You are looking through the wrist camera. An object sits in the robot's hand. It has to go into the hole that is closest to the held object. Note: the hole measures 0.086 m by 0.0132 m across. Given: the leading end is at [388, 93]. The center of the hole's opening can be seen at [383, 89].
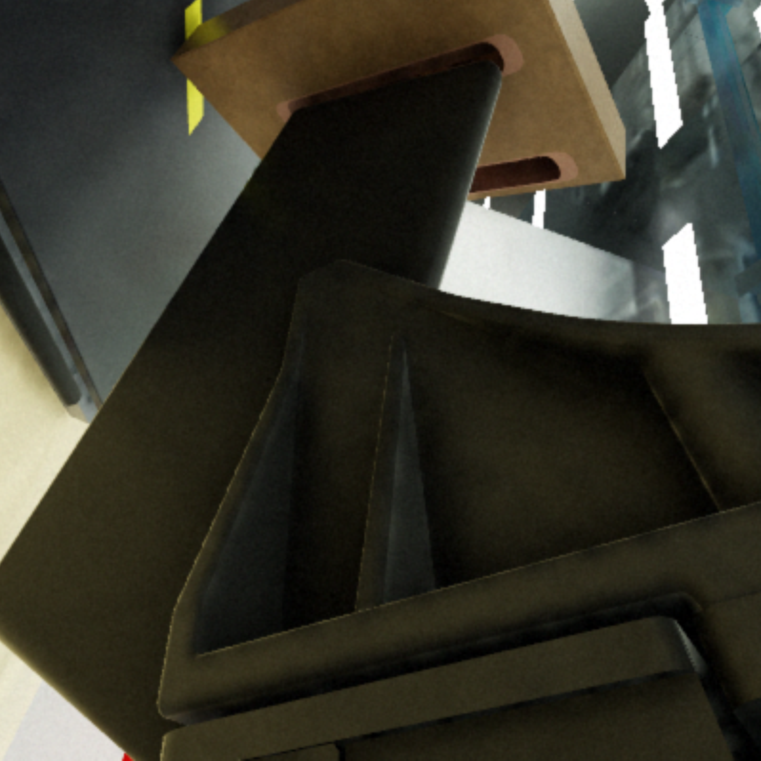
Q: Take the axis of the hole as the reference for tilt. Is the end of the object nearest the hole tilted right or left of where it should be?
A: right
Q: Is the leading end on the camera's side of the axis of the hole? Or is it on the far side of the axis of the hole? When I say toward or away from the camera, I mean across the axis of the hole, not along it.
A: Camera's side
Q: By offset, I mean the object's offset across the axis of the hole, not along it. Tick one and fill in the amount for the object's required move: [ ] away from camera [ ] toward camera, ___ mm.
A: Away from camera, 2.3 mm
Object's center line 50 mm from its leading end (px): [333, 201]
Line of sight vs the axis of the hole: 44°
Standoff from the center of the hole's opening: 3.0 mm
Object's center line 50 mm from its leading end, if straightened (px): [342, 206]
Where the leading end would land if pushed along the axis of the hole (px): [390, 87]
